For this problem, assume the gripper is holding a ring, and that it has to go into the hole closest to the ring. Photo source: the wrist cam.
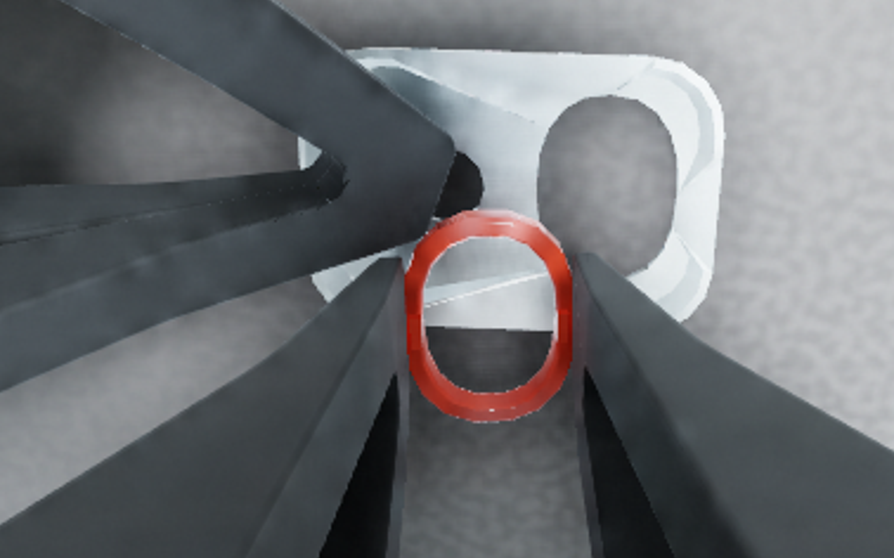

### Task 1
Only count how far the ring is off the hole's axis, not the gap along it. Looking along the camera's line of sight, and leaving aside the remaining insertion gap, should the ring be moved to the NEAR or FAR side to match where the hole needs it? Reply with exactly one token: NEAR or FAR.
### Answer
NEAR
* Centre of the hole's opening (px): (509, 197)
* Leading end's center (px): (489, 312)
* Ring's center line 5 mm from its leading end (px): (490, 329)
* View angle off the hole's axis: 15°
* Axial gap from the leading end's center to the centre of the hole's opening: 0.31 cm
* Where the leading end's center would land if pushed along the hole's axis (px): (492, 303)
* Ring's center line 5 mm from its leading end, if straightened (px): (485, 327)
